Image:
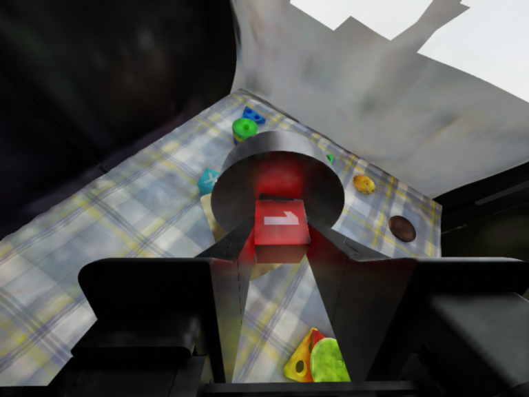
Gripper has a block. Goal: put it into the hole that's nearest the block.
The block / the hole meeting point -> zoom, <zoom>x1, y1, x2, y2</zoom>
<zoom>210, 160, 320, 270</zoom>
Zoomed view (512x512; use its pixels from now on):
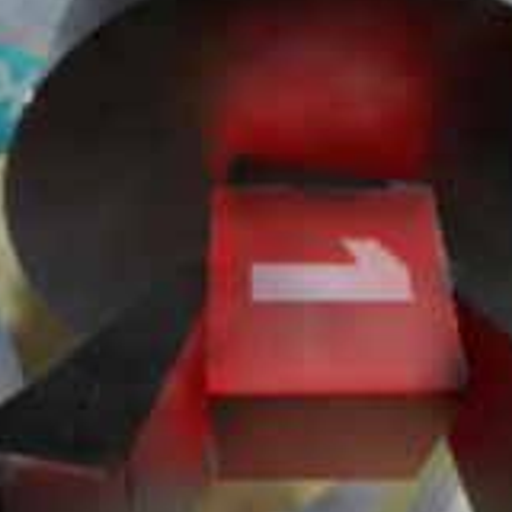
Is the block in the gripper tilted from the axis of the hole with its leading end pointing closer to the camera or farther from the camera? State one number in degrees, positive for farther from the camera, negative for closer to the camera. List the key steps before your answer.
If it were straight, the block would be seen about 46° from end-on
It's seen about 56° from end-on
Its back end leans 56 - 46 = 10° farther from the camera, so its leading end points closer to the camera
=> -10
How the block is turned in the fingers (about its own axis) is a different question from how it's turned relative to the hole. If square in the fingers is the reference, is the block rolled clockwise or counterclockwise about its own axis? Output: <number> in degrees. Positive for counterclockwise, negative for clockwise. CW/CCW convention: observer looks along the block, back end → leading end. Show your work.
Across its leading end, its midline runs from [215, 248] to [412, 249]
Square in the fingers, that would run from [215, 248] to [412, 249]
So it's rolled about 0°
=> 0
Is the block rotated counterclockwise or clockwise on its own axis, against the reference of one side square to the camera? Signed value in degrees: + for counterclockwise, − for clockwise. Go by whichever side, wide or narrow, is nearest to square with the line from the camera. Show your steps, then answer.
Across its leading end, its midline runs from [215, 248] to [412, 249]
Square to the camera, that would run from [215, 254] to [413, 243]
So it's rolled about 7° clockwise
=> -7
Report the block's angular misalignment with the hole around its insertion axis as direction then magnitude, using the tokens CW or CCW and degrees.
CCW 11
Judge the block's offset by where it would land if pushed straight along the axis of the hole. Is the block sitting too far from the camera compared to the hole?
No
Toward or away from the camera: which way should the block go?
Away from the camera
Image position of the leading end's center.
[314, 248]
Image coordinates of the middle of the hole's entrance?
[309, 244]
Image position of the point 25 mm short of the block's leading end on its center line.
[324, 410]
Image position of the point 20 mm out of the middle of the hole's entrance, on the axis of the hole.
[314, 350]
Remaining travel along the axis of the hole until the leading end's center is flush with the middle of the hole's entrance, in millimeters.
3.5 mm
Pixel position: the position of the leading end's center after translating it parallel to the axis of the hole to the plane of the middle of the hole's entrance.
[313, 232]
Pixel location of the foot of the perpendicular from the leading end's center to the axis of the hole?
[309, 261]
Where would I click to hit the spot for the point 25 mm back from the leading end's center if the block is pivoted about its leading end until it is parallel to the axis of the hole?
[322, 392]
